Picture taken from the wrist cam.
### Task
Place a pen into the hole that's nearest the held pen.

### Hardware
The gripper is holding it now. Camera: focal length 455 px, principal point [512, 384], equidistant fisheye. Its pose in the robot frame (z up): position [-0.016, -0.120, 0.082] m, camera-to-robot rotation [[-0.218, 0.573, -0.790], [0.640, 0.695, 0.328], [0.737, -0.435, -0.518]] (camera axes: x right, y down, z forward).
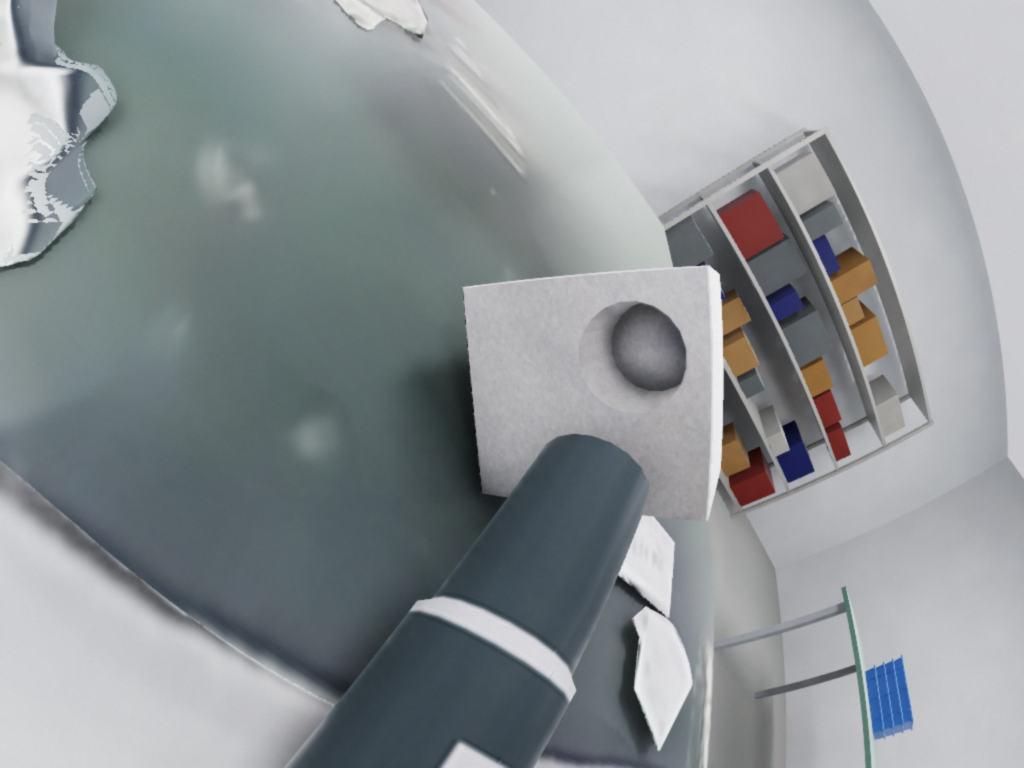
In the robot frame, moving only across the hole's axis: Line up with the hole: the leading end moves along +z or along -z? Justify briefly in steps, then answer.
Move right ≈ -1.6 mm, along [0.25, 0.47, 0.85]
Move toward the bottom of the picture ≈ -17.1 mm, along [0.40, 0.75, -0.53]
z: -1.6 × 0.85 + -17.1 × -0.53 = 7.7 mm
=> +z

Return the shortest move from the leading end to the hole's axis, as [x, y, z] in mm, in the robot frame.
[-7.2, -13.5, 7.7]

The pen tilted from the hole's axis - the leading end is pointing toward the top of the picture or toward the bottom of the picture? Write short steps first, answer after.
Leading end at [592, 480]
30 mm back along its center line: [505, 632]
If it were straight, that would be at [500, 573]
The difference has a component of 71.2 px toward the bottom of the picture
At about 6.09 px/mm, that's 71.2 / 6.09 = 11.7 mm
Its back end leans asin(11.7 / 30) = 23° that way, so its leading end points toward the top of the picture
=> Up

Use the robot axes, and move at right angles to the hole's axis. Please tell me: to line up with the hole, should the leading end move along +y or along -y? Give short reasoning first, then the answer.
Move right ≈ -1.6 mm, along [0.25, 0.47, 0.85]
Move toward the bottom of the picture ≈ -17.1 mm, along [0.40, 0.75, -0.53]
y: -1.6 × 0.47 + -17.1 × 0.75 = -13.6 mm
=> -y

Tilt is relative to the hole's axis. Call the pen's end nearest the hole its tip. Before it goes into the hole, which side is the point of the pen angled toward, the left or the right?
It's angled toward the right.

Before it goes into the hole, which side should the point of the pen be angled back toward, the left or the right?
It should be angled back toward the left.

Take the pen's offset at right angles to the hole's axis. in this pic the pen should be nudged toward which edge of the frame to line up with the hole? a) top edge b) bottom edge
a

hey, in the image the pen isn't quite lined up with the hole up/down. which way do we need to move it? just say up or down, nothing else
up

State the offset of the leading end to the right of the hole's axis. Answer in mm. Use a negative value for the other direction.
+1.6

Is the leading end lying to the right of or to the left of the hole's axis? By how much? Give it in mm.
1.6 mm right
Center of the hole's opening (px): [631, 357]
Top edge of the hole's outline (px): [632, 300]
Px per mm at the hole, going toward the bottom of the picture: 4.7
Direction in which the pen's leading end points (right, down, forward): [0.48, -0.54, 0.69]
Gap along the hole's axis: 26.5 mm
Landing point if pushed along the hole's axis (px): [633, 436]
